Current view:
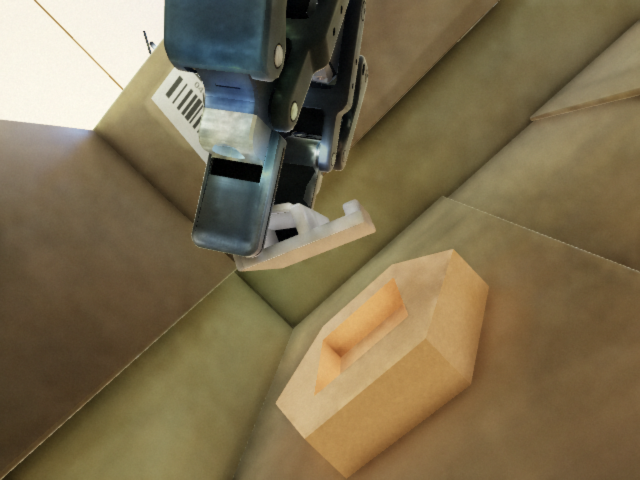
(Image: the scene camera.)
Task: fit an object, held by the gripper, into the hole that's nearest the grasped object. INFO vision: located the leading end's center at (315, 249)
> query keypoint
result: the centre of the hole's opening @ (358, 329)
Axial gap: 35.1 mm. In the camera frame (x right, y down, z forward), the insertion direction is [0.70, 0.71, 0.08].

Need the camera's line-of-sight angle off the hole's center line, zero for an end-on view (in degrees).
72
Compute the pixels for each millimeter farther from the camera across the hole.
0.8
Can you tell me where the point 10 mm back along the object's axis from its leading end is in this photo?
(306, 223)
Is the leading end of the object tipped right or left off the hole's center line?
left
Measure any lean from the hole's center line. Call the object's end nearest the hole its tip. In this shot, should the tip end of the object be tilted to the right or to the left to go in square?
It should be tilted to the right.
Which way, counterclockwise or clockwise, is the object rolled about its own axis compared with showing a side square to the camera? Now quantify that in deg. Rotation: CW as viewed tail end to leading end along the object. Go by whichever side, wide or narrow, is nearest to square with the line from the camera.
12 degrees clockwise
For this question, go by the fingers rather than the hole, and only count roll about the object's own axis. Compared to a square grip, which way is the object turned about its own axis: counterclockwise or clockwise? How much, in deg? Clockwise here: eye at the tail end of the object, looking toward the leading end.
1 degree counterclockwise
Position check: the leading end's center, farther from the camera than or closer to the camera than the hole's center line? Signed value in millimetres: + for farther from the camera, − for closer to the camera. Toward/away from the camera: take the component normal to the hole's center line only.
-12.5
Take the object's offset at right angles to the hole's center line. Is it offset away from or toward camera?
Toward
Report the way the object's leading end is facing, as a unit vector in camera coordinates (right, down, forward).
[0.34, 0.93, -0.12]
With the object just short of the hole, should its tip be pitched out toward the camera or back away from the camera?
Back away from the camera
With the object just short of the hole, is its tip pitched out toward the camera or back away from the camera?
Out toward the camera
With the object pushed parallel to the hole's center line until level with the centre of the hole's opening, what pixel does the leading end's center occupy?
(384, 318)
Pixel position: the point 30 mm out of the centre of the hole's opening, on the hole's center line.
(304, 275)
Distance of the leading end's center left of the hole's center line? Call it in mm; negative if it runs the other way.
-9.7
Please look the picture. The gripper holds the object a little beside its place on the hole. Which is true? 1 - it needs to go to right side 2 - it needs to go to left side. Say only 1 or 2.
2
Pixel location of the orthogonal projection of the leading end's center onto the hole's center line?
(294, 266)
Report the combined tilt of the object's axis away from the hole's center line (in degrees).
27
